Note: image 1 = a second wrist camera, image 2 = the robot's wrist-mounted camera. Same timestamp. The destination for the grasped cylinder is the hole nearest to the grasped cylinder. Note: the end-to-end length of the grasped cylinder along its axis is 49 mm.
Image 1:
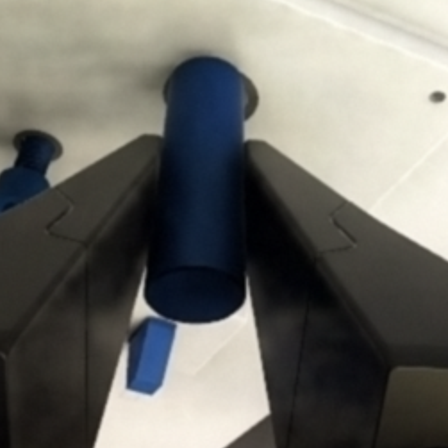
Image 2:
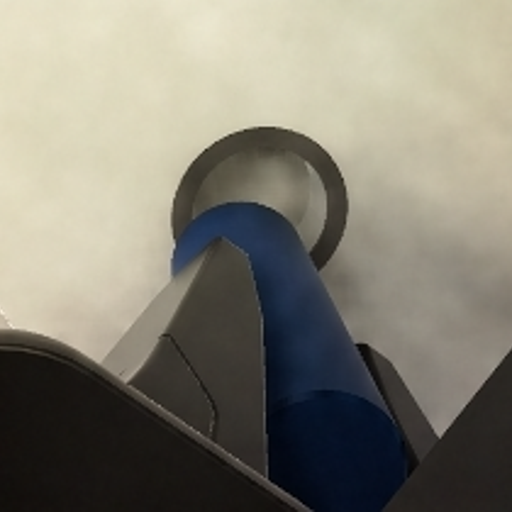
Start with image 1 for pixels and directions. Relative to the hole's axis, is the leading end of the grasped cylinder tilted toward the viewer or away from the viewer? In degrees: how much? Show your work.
If it were straight, the grasped cylinder would be seen about 47° from end-on
It's seen about 43° from end-on
Its rear end leans 47 - 43 = 4° toward the viewer, so its leading end points away from the viewer
Final answer: Away, 4 deg

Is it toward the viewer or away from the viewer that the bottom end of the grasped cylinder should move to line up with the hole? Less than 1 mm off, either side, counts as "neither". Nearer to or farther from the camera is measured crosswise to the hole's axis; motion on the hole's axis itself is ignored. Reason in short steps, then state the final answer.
Image 1: leading end at (206, 82), hole at (210, 97)
Image 2: leading end at (237, 263), hole at (260, 214)
Let g be the gap along the axis, d the offset away from image 1's camera, and s the offset to the right in image 1
s ≈ -1.3 mm
In image 1 it looks -3.2 mm out along the axis: 0.74 g + 0.67 d = -3.2
In image 2 it looks -5.7 mm across the axis (right is positive): 0.96 d - 0.27 s = -5.7
Solving: g = 1.4 mm, d = -6.3 mm
Final answer: Away

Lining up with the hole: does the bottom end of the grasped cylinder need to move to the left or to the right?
Right
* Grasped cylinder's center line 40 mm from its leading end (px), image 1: (197, 246)
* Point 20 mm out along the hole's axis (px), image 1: (201, 170)
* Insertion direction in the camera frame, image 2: [-0.19, -0.24, 0.95]
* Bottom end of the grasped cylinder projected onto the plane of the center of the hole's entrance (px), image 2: (235, 259)
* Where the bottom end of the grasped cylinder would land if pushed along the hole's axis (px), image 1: (207, 77)
